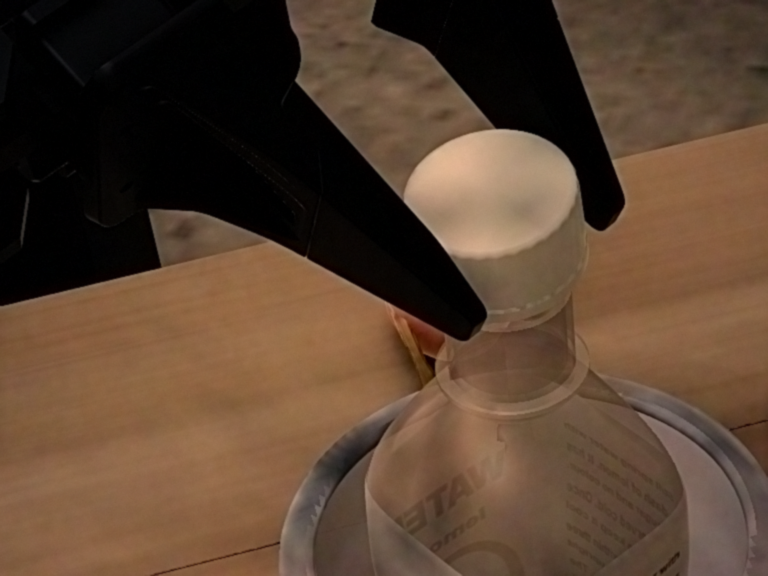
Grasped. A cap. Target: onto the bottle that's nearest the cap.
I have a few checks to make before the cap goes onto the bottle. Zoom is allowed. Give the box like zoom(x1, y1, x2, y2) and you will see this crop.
zoom(390, 110, 630, 350)
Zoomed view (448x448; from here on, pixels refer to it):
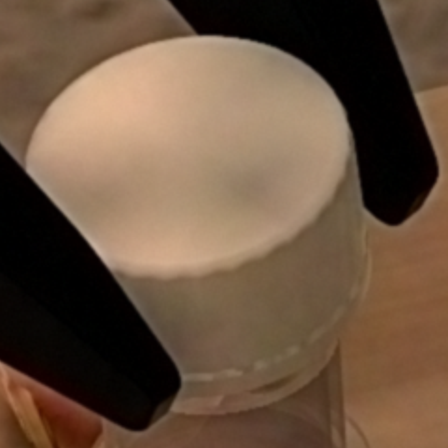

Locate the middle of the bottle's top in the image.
(215, 333)

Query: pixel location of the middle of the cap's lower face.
(210, 277)

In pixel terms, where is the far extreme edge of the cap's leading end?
(197, 163)

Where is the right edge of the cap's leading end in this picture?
(370, 255)

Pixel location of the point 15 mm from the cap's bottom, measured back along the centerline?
(190, 175)

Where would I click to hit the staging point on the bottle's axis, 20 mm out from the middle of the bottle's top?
(200, 174)

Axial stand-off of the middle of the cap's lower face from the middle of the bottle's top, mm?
4.3 mm

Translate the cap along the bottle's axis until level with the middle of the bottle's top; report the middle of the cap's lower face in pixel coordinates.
(213, 310)

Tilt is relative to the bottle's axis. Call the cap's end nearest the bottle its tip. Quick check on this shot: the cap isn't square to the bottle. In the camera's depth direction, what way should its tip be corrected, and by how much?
Toward the camera, 9°

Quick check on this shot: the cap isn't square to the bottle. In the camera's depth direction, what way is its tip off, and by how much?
Away from the camera, 9°

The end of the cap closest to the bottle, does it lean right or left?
It leans right.

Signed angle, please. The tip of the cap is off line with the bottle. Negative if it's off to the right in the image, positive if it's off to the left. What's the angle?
-4°

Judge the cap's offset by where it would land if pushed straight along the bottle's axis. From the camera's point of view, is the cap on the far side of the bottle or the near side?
The far side

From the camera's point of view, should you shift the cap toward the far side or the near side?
The near side
